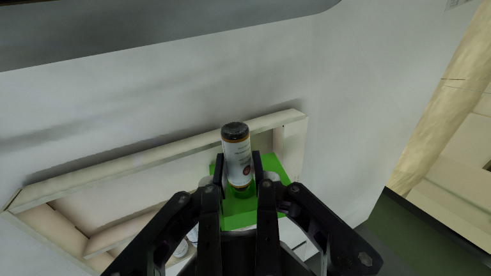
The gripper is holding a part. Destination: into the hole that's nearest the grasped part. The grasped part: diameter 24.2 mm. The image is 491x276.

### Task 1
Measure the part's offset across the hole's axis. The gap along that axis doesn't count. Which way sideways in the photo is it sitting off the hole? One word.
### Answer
left
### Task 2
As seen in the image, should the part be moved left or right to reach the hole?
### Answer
Right
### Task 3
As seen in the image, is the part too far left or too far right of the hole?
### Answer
Too far left
